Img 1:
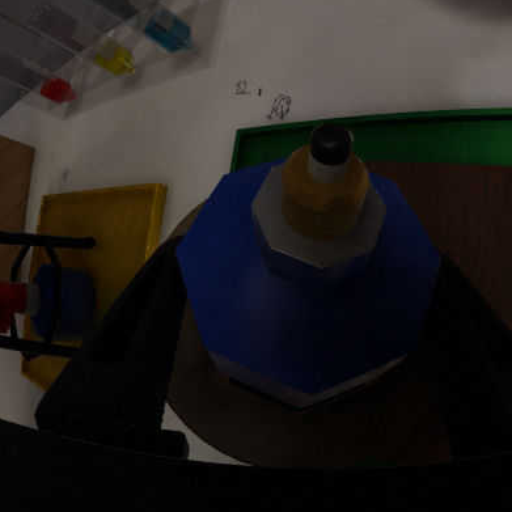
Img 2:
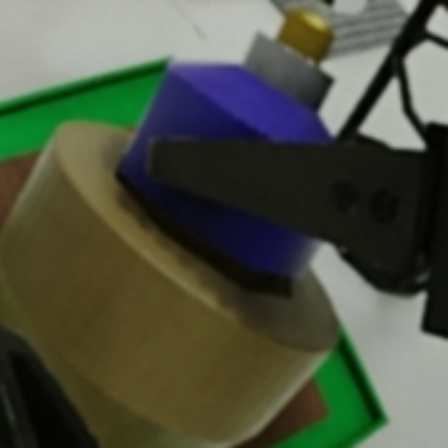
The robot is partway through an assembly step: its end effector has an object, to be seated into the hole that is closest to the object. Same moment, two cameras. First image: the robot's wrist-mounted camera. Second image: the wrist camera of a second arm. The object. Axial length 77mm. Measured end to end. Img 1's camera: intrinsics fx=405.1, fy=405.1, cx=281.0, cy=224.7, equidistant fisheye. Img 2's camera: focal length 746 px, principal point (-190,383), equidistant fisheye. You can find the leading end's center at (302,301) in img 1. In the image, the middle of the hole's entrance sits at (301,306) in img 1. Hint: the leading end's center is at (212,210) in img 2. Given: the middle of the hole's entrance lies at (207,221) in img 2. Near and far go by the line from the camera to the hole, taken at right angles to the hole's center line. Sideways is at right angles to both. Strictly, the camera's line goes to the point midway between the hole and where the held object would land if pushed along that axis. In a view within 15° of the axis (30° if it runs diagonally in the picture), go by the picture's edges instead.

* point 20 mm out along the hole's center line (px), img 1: (304,288)
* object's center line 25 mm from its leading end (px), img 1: (308,269)
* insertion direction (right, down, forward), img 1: [0.00, 0.45, 0.89]
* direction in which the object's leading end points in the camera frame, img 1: [-0.02, 0.51, 0.86]
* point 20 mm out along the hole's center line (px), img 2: (241,170)
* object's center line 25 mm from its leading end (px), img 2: (250,142)
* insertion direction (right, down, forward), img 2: [-0.29, 0.67, 0.69]
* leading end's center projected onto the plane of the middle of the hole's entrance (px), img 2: (206,220)
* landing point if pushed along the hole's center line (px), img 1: (301,304)
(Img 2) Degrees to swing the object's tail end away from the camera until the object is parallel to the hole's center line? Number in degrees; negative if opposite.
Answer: -2
